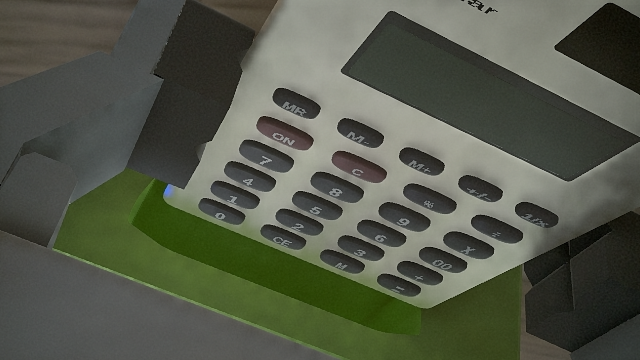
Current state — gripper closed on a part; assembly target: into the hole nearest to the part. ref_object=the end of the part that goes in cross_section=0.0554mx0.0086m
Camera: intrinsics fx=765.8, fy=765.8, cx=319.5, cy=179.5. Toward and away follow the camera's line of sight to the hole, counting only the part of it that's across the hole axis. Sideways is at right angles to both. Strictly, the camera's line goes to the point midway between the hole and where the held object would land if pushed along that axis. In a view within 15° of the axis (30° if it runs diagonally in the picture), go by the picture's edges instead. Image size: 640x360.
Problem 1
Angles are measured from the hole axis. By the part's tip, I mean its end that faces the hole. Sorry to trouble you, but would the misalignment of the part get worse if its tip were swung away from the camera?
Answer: Yes
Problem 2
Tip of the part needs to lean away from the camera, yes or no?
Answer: No
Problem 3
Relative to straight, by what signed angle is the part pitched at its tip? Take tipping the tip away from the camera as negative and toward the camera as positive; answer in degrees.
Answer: -6°
